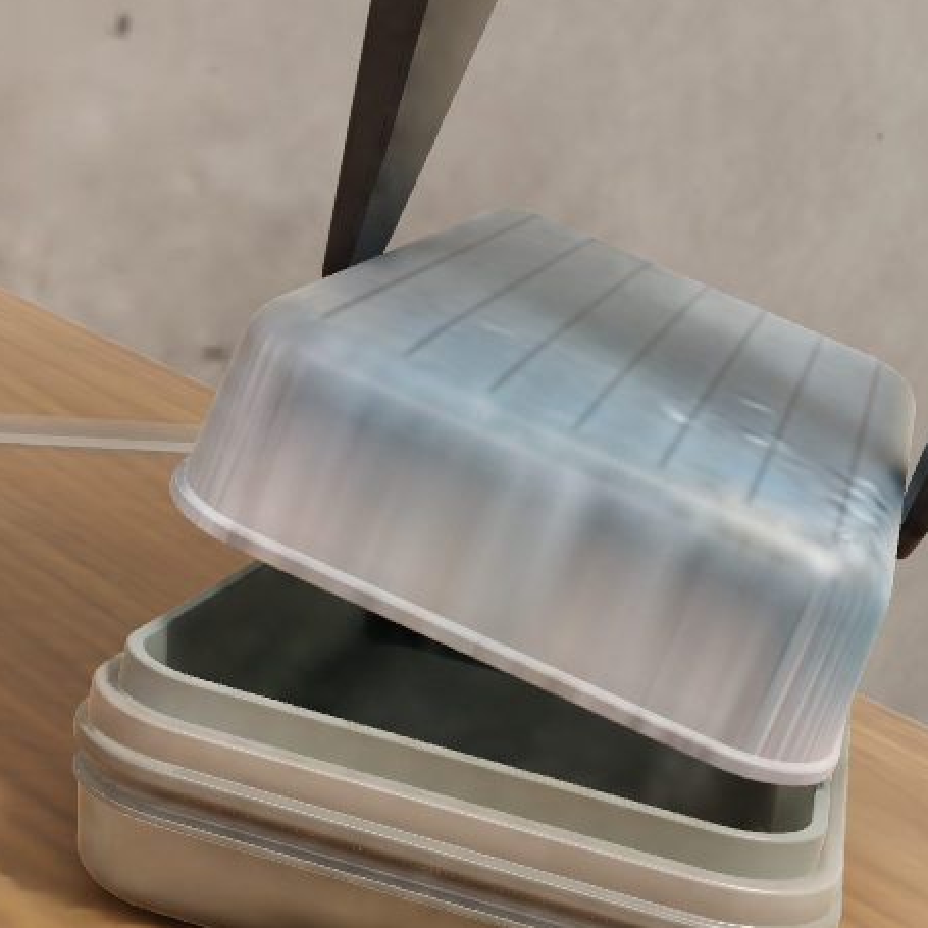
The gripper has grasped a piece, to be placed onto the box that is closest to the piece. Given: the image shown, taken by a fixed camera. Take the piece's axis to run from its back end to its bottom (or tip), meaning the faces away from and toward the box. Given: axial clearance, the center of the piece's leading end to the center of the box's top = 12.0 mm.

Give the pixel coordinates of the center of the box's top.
(550, 623)
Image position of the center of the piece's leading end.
(583, 510)
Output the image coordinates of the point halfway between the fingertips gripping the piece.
(615, 419)
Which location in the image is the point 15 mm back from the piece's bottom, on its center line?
(625, 408)
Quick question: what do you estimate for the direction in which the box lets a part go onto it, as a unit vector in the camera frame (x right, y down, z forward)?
[-0.23, 0.96, 0.16]
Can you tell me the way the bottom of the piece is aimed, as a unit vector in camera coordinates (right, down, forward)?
[-0.36, 0.89, 0.28]
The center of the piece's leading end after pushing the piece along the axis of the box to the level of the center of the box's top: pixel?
(562, 597)
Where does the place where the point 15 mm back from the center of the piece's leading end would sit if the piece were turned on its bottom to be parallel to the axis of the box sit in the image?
(609, 400)
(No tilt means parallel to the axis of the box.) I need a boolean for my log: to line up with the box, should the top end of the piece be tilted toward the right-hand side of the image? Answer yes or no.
no
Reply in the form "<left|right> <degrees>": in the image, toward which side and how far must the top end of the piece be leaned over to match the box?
left 8
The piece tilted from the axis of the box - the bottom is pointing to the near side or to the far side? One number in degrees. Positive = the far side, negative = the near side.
+7
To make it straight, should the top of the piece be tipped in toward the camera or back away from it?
It should be tipped 7 degrees back away from the camera.
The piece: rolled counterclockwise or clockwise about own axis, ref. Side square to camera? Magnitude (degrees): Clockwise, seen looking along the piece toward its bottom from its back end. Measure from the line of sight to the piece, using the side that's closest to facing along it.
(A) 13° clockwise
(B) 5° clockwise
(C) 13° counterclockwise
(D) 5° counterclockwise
B
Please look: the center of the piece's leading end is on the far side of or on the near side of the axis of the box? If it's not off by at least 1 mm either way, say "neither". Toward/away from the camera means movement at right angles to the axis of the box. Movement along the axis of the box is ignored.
far side
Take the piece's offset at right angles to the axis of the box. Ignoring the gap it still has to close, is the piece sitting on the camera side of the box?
No
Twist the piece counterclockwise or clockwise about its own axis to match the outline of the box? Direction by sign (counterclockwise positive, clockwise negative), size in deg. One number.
+1
